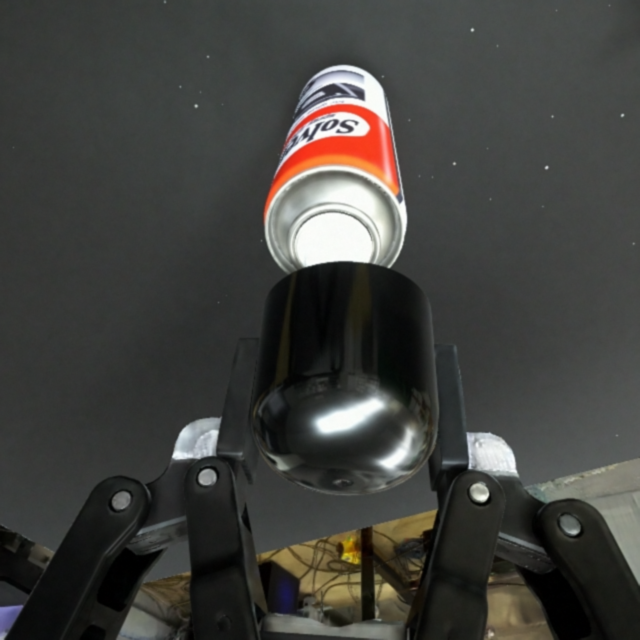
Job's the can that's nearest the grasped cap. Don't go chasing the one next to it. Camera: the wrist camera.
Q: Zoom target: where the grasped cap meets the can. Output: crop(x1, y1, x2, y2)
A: crop(180, 160, 500, 480)
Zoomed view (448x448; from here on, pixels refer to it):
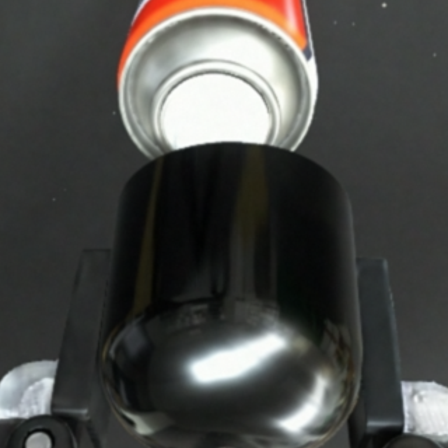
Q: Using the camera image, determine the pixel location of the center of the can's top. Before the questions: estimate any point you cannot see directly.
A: (212, 154)
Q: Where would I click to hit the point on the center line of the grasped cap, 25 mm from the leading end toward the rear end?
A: (230, 318)
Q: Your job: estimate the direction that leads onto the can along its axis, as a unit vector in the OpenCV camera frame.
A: [0.06, -0.63, 0.77]
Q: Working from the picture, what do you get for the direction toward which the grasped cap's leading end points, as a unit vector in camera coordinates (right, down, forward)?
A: [0.05, -0.80, 0.60]
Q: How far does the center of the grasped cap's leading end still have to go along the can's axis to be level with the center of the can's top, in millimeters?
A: 11.1 mm
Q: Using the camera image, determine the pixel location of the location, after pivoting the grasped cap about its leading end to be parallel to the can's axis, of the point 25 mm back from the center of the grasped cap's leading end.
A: (230, 300)
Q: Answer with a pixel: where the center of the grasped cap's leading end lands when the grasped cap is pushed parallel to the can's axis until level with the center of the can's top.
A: (233, 192)
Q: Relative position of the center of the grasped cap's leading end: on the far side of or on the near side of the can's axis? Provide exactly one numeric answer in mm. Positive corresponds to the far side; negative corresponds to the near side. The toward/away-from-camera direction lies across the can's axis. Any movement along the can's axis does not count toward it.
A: 10.6
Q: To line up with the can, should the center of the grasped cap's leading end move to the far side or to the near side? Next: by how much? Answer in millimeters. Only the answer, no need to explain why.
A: 10.6 mm to the near side
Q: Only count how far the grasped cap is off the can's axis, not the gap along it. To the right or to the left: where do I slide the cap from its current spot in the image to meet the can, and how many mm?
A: To the left, 5.4 mm
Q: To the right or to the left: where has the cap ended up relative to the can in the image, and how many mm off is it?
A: To the right, 5.4 mm
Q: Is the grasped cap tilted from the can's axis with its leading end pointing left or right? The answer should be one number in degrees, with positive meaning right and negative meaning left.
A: -1
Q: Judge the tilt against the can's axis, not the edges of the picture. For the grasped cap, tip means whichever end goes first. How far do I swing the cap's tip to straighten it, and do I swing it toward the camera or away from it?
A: 14°, away from the camera
